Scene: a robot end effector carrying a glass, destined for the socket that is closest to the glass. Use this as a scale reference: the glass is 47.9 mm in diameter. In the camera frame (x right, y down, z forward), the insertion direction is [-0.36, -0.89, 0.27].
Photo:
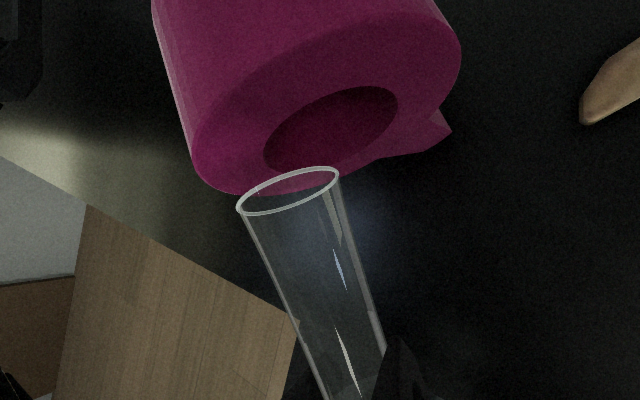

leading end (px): (288, 191)
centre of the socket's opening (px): (331, 137)
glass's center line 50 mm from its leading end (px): (329, 301)
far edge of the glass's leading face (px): (297, 202)
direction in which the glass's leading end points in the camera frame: [-0.36, -0.91, 0.23]
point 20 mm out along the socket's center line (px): (353, 185)
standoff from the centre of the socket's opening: 4 mm
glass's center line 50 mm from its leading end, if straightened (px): (330, 301)
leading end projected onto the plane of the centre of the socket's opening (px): (285, 184)

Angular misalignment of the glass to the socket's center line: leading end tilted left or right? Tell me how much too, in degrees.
right, 1°

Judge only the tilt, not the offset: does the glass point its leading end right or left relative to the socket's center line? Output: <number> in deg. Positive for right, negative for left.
1

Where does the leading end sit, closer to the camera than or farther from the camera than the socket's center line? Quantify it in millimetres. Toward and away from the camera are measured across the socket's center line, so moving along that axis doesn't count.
farther, 26 mm

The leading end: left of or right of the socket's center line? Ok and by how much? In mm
left, 24 mm

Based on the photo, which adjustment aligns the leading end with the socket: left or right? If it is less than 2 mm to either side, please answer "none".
right

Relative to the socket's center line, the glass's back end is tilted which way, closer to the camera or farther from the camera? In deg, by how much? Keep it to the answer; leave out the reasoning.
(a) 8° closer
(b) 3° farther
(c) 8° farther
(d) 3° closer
b

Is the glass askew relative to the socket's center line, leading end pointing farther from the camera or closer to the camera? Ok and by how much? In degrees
closer, 3°
